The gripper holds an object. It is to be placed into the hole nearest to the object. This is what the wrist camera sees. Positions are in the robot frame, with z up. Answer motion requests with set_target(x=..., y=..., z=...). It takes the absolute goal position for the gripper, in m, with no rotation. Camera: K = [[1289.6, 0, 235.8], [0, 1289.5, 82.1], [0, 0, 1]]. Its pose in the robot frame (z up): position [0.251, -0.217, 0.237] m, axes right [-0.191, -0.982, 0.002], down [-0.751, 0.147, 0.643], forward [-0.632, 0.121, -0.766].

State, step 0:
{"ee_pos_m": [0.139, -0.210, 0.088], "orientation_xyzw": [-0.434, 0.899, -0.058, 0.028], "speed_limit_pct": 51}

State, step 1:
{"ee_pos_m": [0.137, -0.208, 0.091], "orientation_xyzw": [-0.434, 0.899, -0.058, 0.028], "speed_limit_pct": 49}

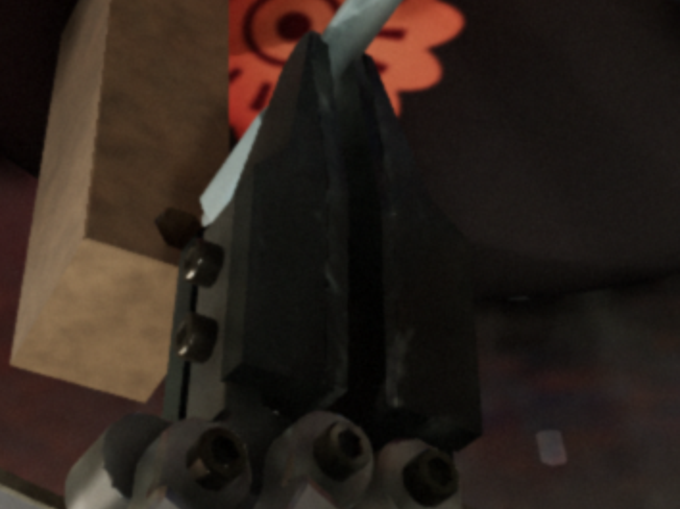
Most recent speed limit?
49%
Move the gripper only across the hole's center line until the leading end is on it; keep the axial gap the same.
set_target(x=0.138, y=-0.207, z=0.085)
